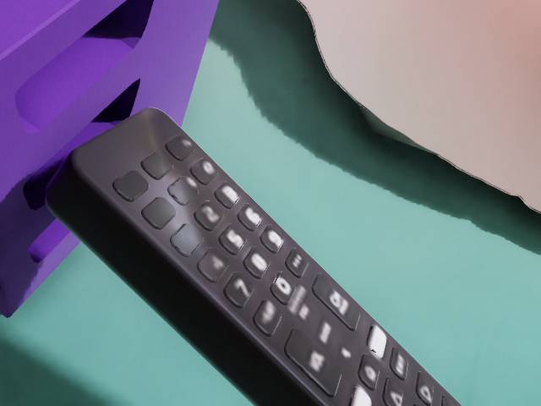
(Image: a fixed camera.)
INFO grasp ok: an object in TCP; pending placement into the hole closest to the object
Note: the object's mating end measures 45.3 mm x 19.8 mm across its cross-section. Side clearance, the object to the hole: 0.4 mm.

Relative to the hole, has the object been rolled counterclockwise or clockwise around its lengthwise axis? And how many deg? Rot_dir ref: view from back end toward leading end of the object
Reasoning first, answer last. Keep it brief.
Across its leading end, its midline runs from [78, 167] to [114, 123]
Matched to the hole, that would run from [89, 160] to [103, 130]
So it's rolled about 28° clockwise
Answer: 28° clockwise
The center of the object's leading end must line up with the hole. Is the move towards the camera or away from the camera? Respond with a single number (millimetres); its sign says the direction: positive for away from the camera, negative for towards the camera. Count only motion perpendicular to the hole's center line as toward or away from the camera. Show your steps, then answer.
Leading end at [96, 146], hole at [84, 146]
Gap along the axis ≈ 5.6 mm
Pushed straight in, it lands at [78, 133]
Its miss has a component of 13.2 px towards the camera
Scale that way ≈ 1.28 px/mm
Offset = 13.2 / 1.28 = 10.3 mm
Answer: 10.3
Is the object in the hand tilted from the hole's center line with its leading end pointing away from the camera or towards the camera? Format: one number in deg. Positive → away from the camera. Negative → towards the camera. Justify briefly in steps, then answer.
If it were straight, the object would be seen about 72° from end-on
It's seen about 80° from end-on
Its back end leans 80 - 72 = 8° away from the camera, so its leading end points towards the camera
Answer: -8
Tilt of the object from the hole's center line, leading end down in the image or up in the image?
up
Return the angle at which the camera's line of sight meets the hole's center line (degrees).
72
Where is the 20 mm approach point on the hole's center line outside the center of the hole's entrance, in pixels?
[144, 189]
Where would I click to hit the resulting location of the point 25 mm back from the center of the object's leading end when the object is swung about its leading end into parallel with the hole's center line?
[175, 202]
